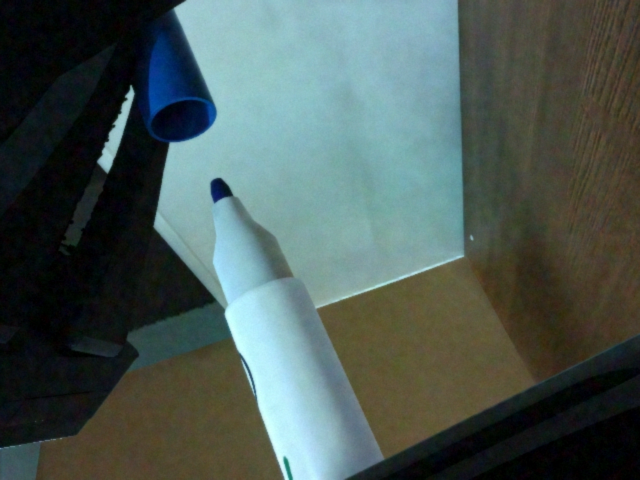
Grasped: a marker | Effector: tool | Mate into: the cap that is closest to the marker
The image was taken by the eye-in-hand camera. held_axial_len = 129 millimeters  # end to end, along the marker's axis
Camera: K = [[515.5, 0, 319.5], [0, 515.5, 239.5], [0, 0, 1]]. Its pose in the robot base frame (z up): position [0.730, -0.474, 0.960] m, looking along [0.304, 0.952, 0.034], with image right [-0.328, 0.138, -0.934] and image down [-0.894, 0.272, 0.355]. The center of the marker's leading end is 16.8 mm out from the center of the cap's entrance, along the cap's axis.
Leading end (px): x=215, y=179
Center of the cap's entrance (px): x=182, y=120
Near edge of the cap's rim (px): x=175, y=102
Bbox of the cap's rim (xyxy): [151, 99, 213, 140]
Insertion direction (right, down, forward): [-0.39, -0.87, 0.31]
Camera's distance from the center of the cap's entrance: 11.8 cm
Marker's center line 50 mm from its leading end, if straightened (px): x=309, y=420

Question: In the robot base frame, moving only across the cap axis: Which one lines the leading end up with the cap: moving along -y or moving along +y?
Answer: +y

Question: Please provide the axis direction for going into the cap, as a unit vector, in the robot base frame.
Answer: [1.00, 0.00, 0.06]

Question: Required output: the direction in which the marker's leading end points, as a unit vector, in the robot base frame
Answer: [0.99, 0.07, 0.09]

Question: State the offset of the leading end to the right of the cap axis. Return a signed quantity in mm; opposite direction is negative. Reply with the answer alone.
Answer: 2.0

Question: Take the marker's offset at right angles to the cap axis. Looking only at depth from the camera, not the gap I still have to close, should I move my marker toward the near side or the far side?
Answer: Toward the far side.

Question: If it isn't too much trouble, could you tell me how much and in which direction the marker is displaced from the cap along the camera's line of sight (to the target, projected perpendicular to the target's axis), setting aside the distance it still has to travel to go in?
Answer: 1.8 mm toward the camera

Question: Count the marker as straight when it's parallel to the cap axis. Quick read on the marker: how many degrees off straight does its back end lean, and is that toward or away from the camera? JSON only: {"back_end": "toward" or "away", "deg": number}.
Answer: {"back_end": "toward", "deg": 4}

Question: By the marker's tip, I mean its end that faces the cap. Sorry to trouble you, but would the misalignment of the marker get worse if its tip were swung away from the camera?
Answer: Yes
